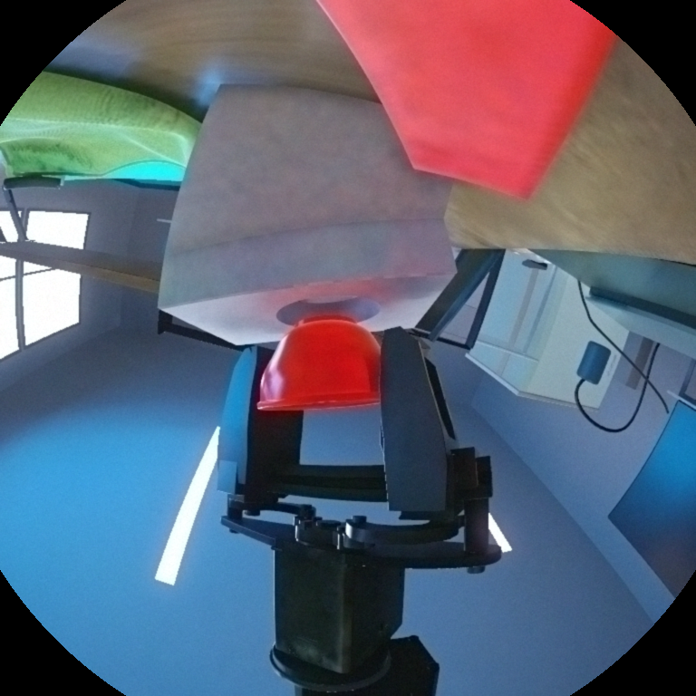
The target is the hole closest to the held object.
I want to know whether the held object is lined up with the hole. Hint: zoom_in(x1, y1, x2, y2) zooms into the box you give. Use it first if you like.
zoom_in(210, 250, 460, 500)
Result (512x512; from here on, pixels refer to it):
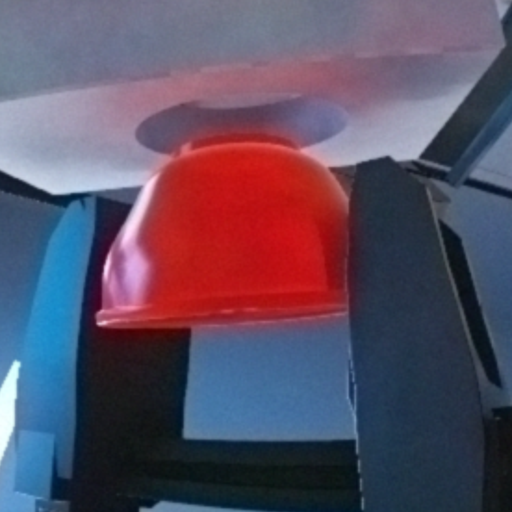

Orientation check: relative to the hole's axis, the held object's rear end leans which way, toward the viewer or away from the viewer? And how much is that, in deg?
3.8° toward

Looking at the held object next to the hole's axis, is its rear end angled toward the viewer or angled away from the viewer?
toward

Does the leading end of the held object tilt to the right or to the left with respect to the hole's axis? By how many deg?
0.6° right

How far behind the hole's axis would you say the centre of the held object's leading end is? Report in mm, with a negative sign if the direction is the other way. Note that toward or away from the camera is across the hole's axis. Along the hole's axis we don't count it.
-7

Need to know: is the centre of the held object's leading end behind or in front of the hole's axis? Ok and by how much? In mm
7 mm in front

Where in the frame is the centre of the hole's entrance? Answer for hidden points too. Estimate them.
(242, 131)

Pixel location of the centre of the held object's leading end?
(235, 156)

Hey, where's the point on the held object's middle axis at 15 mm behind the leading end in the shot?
(241, 245)

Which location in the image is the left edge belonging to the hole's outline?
(136, 140)

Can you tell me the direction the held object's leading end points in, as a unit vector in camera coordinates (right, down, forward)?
[-0.08, -0.97, 0.24]

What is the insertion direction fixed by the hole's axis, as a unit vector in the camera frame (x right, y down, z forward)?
[-0.09, -0.98, 0.17]

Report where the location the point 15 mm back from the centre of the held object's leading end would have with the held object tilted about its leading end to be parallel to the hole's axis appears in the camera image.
(242, 245)

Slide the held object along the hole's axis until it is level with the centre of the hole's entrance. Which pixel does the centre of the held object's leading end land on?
(233, 120)

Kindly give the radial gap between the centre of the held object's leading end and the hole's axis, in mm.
7
